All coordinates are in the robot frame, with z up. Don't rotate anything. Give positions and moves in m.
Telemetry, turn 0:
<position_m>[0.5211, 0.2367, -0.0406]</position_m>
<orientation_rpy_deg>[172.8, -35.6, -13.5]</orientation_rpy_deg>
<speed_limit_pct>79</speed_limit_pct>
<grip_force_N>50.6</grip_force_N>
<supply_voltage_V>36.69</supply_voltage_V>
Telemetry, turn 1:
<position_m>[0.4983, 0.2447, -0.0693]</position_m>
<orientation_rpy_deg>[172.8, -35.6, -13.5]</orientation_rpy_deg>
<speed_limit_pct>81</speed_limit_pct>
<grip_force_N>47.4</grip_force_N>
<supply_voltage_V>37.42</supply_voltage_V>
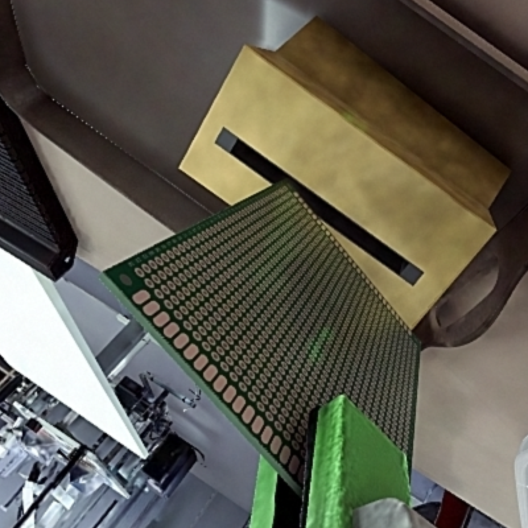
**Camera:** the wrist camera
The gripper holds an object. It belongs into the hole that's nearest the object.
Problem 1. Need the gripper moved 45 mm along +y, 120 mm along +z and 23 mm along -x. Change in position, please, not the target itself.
[-0.0230, 0.0450, 0.1200]
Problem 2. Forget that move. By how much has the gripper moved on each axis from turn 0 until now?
[-0.0228, 0.0080, -0.0287]
